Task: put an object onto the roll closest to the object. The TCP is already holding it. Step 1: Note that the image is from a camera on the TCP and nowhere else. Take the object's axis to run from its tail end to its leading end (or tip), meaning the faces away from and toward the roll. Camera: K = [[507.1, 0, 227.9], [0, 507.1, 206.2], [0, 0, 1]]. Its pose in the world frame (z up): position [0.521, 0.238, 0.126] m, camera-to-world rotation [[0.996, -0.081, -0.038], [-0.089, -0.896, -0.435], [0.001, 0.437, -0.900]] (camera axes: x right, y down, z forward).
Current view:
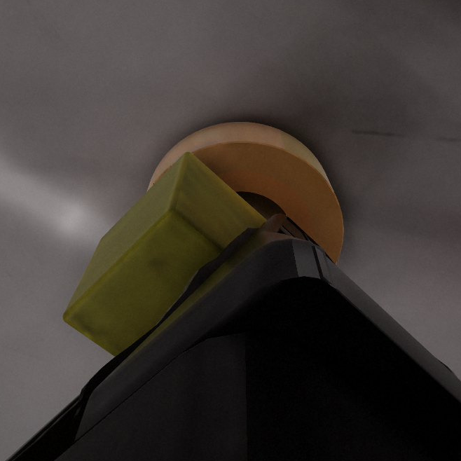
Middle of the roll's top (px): [240, 239]
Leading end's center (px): [238, 275]
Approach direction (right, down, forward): [0.00, -0.44, 0.90]
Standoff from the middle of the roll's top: 11.5 mm
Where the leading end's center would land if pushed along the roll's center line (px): [237, 249]
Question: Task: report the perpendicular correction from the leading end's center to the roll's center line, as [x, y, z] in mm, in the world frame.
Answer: [1.0, 2.7, 0.0]
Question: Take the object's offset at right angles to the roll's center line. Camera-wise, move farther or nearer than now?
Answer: Nearer
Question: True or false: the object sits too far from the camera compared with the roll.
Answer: True
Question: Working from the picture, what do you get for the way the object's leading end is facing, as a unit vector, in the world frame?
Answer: [0.01, -0.01, -1.00]
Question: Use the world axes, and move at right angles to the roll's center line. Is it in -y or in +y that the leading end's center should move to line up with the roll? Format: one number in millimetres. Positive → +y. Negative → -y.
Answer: +2.7
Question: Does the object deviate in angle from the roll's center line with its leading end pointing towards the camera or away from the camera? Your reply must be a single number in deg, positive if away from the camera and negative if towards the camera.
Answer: +1
